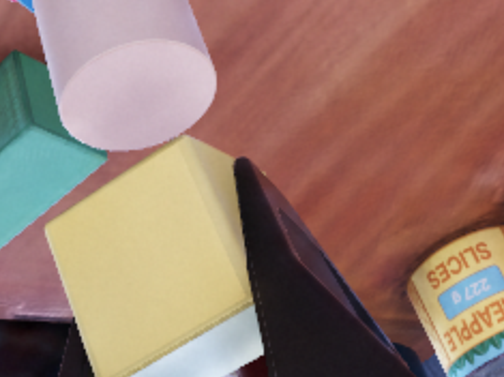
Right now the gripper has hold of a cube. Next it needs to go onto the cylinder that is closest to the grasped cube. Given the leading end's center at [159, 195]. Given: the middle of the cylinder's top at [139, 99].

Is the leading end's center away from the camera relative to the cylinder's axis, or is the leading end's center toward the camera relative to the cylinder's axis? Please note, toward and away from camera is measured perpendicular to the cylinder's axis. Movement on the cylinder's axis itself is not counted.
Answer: away

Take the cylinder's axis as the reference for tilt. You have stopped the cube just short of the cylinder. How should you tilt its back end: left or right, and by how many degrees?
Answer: Left, 5°

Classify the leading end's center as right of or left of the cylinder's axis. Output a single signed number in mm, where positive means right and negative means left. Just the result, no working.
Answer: -1.7

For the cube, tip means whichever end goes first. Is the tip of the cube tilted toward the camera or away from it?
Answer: toward

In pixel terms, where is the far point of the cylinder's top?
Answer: [154, 146]

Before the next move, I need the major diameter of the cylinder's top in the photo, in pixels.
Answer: 162 px

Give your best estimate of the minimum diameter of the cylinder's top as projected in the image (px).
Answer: 103 px

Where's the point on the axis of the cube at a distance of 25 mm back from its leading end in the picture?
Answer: [217, 331]

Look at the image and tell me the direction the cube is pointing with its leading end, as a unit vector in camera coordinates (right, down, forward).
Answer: [-0.39, -0.82, 0.42]

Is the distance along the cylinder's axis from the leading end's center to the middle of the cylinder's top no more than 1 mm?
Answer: no

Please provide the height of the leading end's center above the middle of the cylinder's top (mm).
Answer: 19.7 mm

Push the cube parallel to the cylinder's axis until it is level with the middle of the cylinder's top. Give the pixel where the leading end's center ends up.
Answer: [133, 109]

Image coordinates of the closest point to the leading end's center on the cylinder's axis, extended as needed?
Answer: [167, 186]
